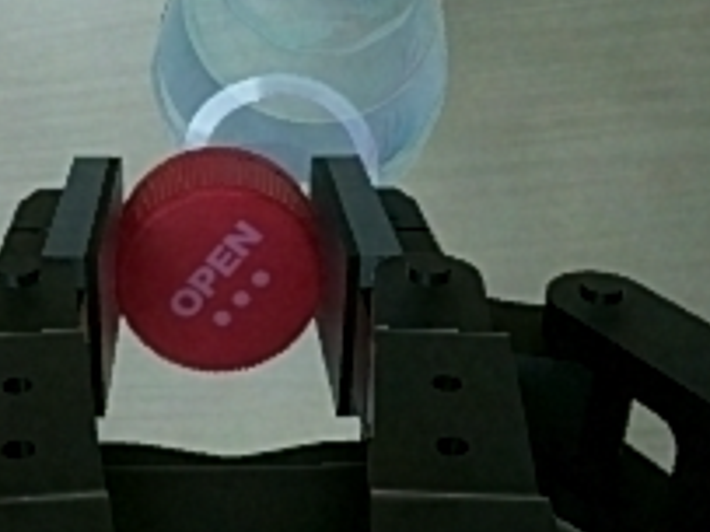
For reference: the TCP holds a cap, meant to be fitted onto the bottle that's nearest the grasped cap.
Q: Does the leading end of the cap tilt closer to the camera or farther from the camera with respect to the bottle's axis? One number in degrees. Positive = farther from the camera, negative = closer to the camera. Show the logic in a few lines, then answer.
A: If it were straight, the cap would be seen about 34° from end-on
It's seen about 24° from end-on
Its rear end leans 34 - 24 = 10° closer to the camera, so its leading end points farther from the camera
So: 10

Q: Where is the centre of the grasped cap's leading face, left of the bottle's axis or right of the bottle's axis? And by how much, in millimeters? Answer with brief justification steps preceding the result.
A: Leading end at [217, 240], bottle at [279, 166]
Gap along the axis ≈ 22.7 mm
Pushed straight on, it lands at [238, 164]
Its miss has a component of 40.8 px left
Scale that way ≈ 6.16 px/mm
Offset = 40.8 / 6.16 = 6.6 mm
So: Left, 6.6 mm

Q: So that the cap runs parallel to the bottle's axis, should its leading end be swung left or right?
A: Right

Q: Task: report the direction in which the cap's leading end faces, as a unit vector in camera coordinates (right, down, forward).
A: [0.02, -0.29, 0.96]

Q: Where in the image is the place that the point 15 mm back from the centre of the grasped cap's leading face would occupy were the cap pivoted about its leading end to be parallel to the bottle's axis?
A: [200, 301]
